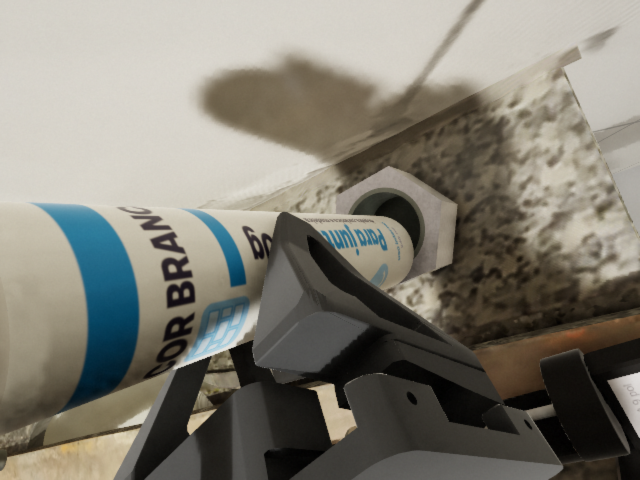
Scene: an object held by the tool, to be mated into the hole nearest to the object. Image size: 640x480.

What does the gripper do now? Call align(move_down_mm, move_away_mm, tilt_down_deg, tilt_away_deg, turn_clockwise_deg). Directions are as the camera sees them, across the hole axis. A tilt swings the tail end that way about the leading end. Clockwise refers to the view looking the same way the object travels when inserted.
align(-14.4, -3.1, -1, 0, 0)
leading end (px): (377, 252)
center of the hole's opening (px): (383, 229)
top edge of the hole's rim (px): (380, 192)
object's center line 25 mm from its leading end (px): (362, 255)
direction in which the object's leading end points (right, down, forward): [0.49, -0.03, 0.87]
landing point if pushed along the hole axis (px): (380, 252)
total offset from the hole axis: 14.8 mm
